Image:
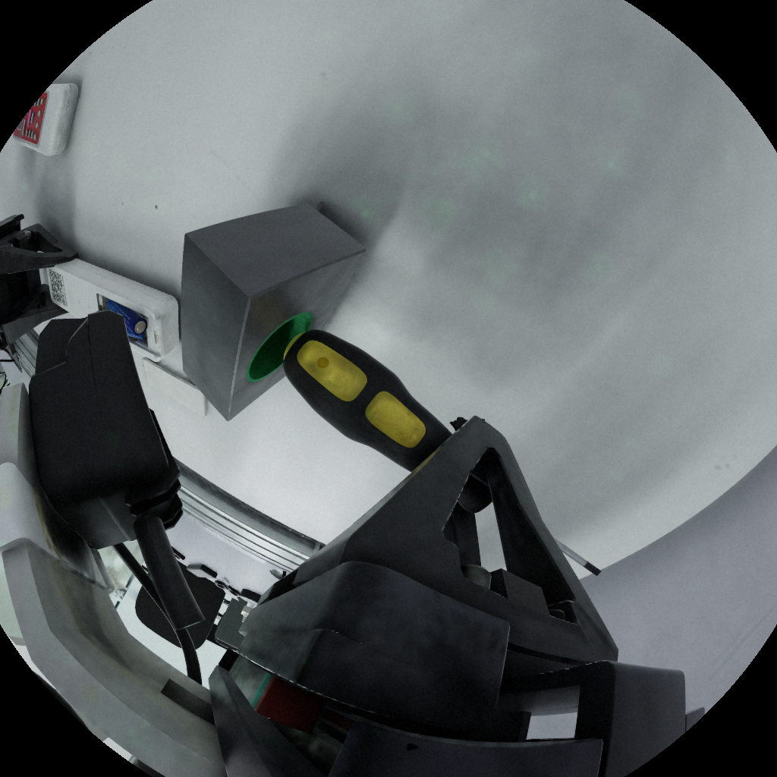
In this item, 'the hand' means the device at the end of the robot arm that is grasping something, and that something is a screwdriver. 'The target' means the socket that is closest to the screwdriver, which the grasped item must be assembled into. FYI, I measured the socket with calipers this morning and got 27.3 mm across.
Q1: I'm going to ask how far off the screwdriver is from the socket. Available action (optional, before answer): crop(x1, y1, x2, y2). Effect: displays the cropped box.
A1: crop(220, 240, 500, 520)
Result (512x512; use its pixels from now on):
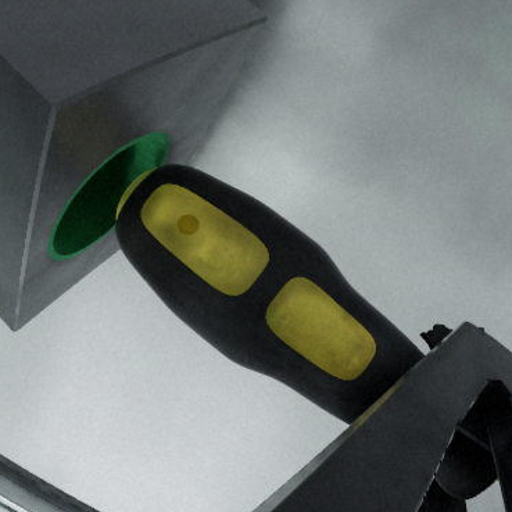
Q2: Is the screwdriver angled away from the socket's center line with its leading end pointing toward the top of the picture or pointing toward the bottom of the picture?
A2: Down
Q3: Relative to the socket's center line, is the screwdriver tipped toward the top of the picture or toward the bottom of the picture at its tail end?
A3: Up
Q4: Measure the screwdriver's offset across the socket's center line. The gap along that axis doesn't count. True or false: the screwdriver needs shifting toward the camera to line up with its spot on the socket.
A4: True
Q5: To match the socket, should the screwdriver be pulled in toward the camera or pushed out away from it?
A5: Pulled in
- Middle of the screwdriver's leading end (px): (131, 189)
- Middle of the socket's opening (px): (110, 197)
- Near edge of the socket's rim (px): (89, 179)
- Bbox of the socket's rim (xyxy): [53, 137, 165, 255]
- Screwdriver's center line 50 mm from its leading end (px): (347, 358)
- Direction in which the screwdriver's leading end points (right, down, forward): [-0.79, -0.61, 0.00]
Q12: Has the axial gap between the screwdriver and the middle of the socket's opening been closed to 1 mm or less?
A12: Yes
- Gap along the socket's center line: 0.2 mm
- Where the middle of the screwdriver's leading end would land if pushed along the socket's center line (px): (130, 188)
